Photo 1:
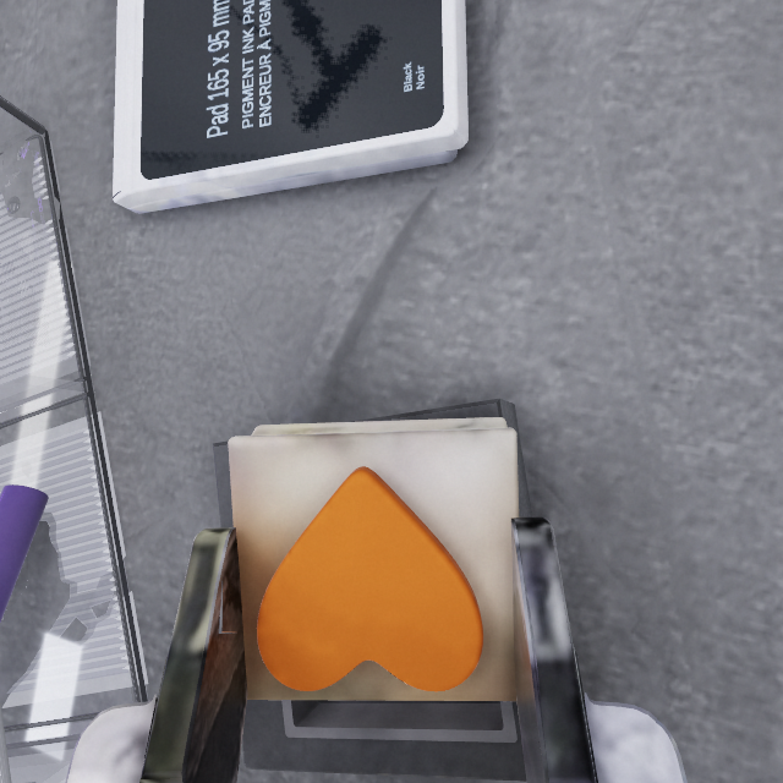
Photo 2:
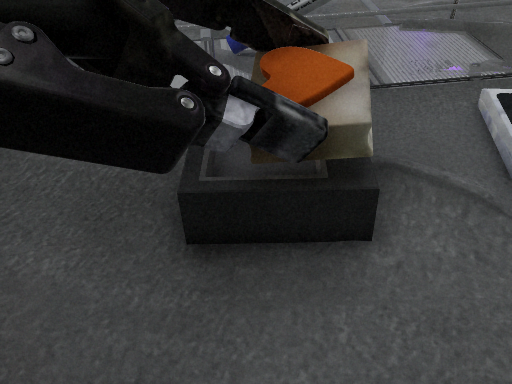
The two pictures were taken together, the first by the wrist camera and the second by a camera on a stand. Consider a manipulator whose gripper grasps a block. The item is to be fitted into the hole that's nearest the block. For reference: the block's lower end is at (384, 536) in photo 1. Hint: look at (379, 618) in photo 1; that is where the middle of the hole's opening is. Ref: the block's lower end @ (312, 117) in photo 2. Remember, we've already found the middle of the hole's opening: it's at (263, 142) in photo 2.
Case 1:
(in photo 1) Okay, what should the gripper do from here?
Swing the block's rear end 14 degrees left and 8 degrees up in the image, pivoting on its leading end. Turn it 7 degrees counterclockwise, as seen from its rear end. Move the block 8.1 mm left and 23.0 mm down in the image. Then guide it straight in.
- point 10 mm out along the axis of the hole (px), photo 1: (363, 632)
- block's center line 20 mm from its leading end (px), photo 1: (374, 574)
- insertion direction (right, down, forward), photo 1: [0.32, 0.07, 0.95]
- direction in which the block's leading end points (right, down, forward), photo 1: [0.08, -0.07, 0.99]
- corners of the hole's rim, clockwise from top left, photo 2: (215, 116), (312, 113), (321, 174), (205, 177)
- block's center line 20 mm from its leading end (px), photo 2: (306, 79)
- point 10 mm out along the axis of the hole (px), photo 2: (262, 124)
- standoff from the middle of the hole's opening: 19.4 mm
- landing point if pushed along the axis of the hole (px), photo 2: (311, 155)
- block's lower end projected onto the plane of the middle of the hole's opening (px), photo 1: (411, 522)
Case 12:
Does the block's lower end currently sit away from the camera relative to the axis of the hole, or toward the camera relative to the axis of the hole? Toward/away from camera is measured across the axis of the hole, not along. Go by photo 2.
toward
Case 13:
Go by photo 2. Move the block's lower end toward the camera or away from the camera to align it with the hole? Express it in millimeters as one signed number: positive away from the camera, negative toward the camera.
10.5
